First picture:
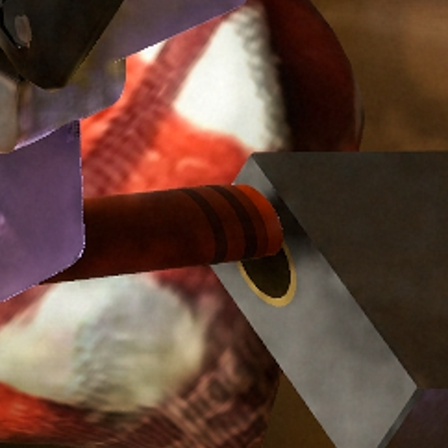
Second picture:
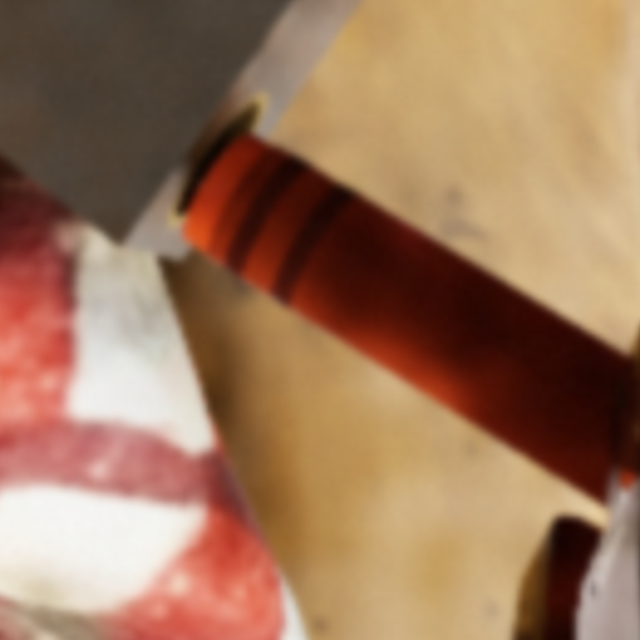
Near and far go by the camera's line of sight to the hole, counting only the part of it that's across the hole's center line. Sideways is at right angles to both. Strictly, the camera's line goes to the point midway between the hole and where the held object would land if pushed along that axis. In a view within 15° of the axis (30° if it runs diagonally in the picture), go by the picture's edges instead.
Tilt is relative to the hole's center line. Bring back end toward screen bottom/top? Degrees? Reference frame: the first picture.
Toward screen top, 3°

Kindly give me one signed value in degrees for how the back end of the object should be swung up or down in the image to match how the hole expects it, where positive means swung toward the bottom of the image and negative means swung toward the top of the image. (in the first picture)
-3°

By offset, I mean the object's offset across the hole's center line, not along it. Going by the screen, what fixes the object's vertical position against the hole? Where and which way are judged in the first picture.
Bring it lower

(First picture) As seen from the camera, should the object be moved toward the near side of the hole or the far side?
far

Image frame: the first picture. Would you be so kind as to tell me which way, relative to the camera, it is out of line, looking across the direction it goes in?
Toward the camera

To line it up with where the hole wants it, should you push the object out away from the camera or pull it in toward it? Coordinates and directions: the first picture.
Push out

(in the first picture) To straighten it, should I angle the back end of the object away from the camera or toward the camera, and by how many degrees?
Away from the camera, 4 degrees

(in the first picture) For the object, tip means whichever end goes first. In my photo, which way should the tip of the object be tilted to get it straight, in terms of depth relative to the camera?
Toward the camera

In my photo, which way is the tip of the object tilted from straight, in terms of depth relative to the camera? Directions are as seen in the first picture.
Away from the camera
